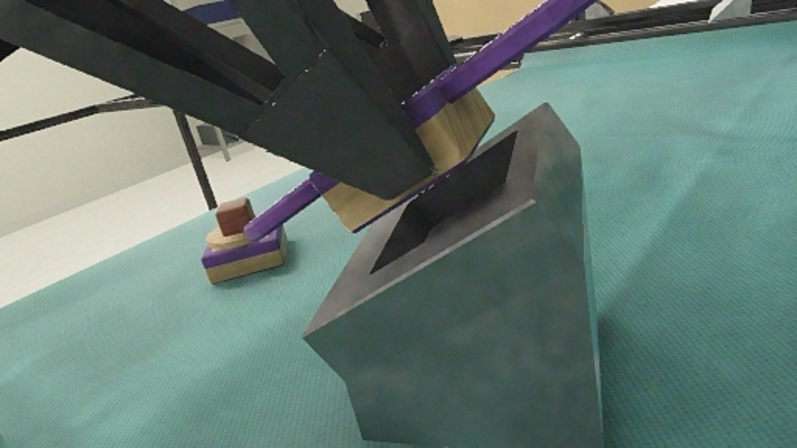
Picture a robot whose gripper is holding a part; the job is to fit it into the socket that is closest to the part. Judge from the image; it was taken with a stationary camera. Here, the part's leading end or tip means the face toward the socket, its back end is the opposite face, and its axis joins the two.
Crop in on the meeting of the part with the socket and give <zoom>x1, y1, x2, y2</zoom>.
<zoom>290, 90, 540, 340</zoom>
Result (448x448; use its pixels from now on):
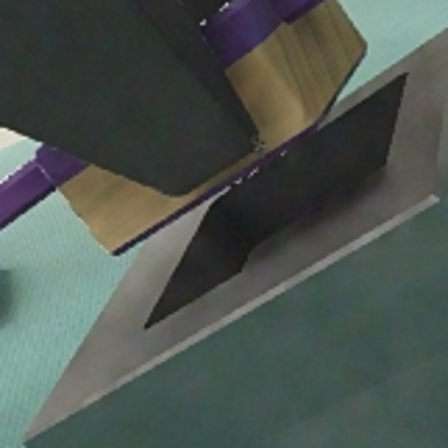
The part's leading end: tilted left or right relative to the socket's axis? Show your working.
Leading end at (246, 151)
10 mm back along its center line: (198, 86)
If it were straight, that would be at (195, 89)
The difference has a component of 4.8 px right
At about 8.25 px/mm, that's 4.8 / 8.25 = 0.6 mm
Its back end leans asin(0.6 / 10) = 3° that way, so its leading end points left
=> Left
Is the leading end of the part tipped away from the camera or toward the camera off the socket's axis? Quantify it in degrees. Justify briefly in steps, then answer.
If it were straight, the part would be seen about 79° from end-on
It's seen about 82° from end-on
Its back end leans 82 - 79 = 3° away from the camera, so its leading end points toward the camera
=> Toward, 3°
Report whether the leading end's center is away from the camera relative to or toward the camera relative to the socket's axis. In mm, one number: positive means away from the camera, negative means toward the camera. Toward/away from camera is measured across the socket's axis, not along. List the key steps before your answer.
Leading end at (246, 151), socket at (280, 195)
Gap along the axis ≈ 6.9 mm
Pushed straight in, it lands at (281, 193)
Its miss has a component of 0.7 px away from the camera
Scale that way ≈ 1.98 px/mm
Offset = 0.7 / 1.98 = 0.4 mm
=> 0.4
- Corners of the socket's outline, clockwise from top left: (212, 201), (408, 68), (380, 186), (139, 334)
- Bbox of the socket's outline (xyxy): [139, 68, 408, 334]
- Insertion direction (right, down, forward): [0.64, 0.74, 0.23]
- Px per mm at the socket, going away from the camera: 2.0
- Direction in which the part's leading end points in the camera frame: [0.60, 0.78, 0.17]
